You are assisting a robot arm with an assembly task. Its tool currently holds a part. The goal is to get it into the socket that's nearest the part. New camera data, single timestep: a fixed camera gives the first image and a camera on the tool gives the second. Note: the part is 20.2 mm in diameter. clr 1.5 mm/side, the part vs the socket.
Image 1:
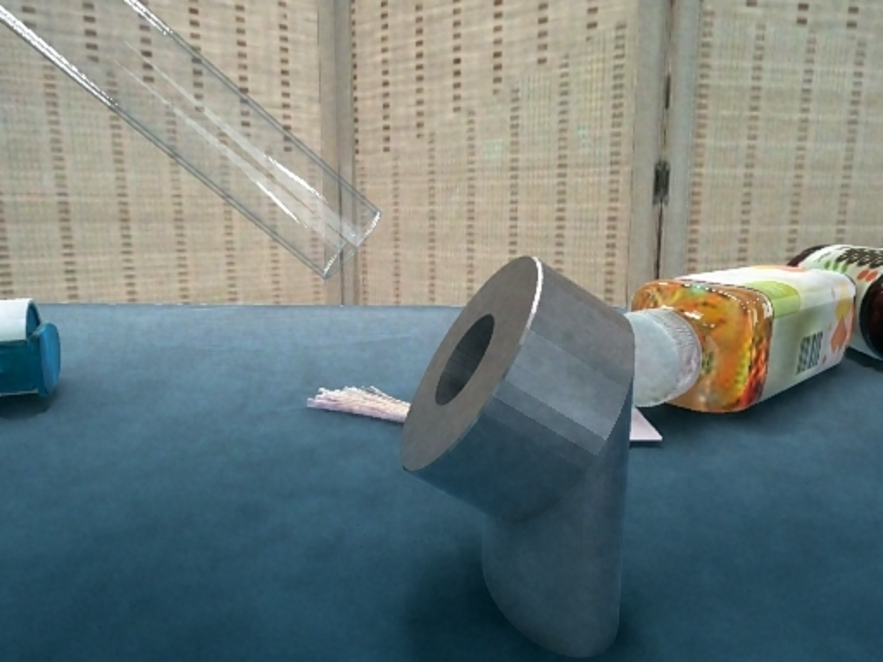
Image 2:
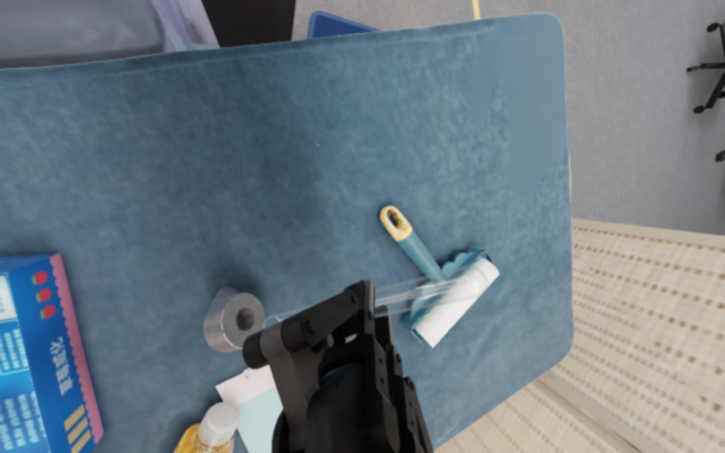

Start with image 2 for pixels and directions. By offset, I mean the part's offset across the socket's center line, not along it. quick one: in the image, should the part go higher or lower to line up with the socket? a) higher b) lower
a

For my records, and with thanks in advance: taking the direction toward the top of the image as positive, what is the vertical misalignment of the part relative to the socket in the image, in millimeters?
-13.6 mm

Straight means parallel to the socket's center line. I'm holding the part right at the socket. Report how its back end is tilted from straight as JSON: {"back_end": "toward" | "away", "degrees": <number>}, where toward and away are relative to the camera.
{"back_end": "toward", "degrees": 10}

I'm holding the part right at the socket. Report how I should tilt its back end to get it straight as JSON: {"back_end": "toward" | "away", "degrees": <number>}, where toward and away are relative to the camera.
{"back_end": "away", "degrees": 10}

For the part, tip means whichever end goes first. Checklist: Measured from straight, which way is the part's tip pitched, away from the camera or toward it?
The tip is pitched 10° away from the camera.
